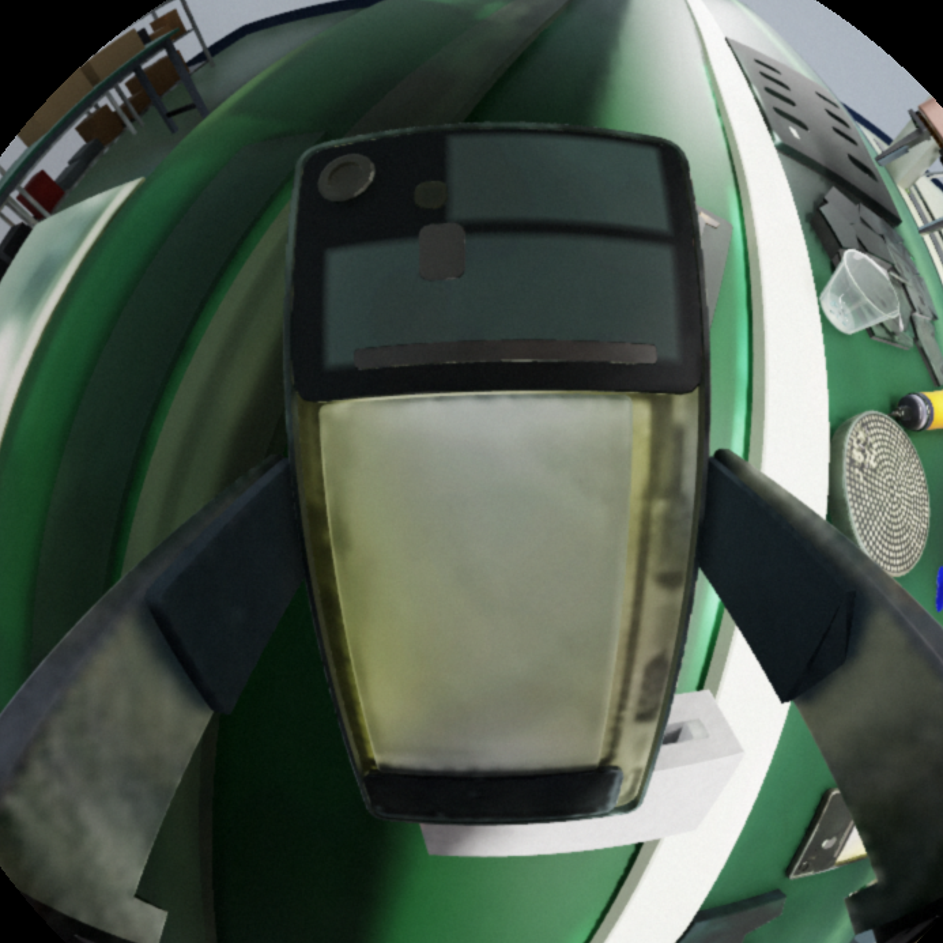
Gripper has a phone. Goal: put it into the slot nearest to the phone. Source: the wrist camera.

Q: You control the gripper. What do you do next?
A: Tilt the phone's rear end 2.5° right and 5.5° towards the camera, pivoting on its leading end. Move the phone 21.4 mm right and 34.7 mm away from the camera. Then slide it straight in.
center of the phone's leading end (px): [505, 815]
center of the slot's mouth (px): [588, 744]
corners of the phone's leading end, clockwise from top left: [380, 800], [629, 793], [636, 813], [374, 820]
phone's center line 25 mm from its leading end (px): [505, 761]
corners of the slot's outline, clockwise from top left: [473, 740], [686, 722], [694, 739], [473, 759]
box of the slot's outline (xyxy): [473, 722, 694, 759]
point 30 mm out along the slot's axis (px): [601, 683]
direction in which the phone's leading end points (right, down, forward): [0.02, 0.97, 0.24]
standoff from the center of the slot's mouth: 3.6 mm
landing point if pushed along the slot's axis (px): [505, 821]
